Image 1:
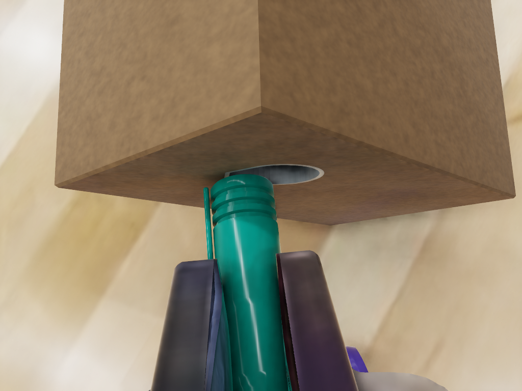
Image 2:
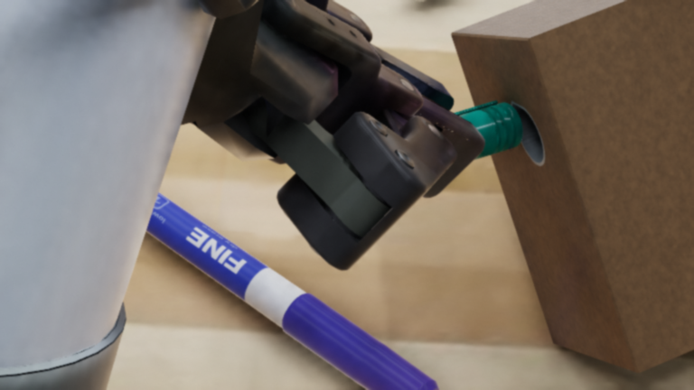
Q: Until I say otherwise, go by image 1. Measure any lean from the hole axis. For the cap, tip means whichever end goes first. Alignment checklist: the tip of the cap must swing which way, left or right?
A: right
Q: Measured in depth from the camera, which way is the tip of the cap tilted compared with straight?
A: Away from the camera
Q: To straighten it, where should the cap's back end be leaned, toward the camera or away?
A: It should be leaned away from the camera.
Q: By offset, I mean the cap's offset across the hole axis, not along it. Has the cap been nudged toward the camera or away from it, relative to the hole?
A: Away from it
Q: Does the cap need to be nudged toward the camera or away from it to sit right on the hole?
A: Toward it
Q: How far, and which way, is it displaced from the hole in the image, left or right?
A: 6.9 mm left
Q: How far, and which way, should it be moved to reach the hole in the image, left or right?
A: 6.9 mm right
